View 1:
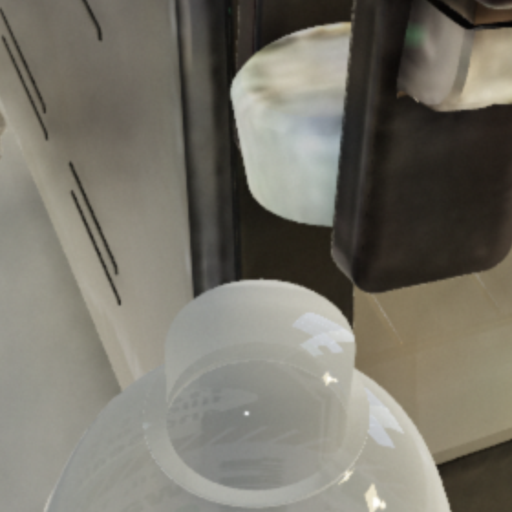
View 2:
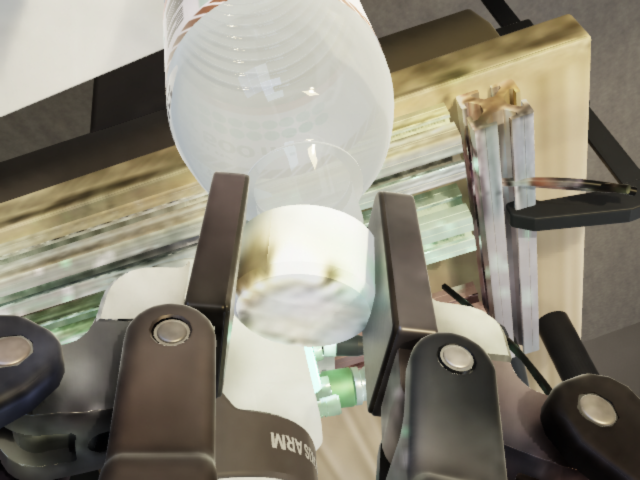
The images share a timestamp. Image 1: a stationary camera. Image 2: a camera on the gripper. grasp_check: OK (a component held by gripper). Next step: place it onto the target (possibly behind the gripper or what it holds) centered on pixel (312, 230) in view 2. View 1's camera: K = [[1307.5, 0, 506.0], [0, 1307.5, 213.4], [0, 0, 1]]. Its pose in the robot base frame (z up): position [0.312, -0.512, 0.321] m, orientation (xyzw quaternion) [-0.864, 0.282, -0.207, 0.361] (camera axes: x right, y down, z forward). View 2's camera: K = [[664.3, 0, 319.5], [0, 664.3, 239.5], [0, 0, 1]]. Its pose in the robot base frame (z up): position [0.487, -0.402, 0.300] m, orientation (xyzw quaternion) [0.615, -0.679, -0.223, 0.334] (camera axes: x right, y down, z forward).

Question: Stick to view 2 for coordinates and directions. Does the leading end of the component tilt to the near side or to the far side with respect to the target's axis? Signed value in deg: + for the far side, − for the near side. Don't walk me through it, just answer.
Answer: -3
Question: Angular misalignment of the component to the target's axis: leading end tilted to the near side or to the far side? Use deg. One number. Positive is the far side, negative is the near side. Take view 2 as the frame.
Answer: -3
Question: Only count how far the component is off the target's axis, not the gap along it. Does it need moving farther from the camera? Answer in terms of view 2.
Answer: Yes.
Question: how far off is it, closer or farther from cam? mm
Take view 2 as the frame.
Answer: closer, 16.2 mm
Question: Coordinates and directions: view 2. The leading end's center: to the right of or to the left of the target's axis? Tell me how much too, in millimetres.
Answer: Left, 2.2 mm
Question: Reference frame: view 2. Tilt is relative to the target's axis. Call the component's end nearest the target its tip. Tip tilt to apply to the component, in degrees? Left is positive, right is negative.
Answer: +13°
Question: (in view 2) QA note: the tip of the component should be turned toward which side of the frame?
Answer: Left
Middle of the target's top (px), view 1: (261, 345)
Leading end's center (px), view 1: (355, 164)
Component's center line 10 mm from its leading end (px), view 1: (346, 95)
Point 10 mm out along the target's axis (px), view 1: (264, 290)
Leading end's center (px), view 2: (307, 251)
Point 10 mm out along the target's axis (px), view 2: (320, 262)
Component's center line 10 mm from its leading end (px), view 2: (304, 294)
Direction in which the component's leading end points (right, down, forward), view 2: [0.04, -0.78, 0.62]
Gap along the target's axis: 20.5 mm
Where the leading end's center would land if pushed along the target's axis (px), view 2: (291, 181)
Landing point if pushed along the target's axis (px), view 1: (344, 280)
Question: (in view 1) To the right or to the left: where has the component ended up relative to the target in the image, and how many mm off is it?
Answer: To the right, 10.1 mm
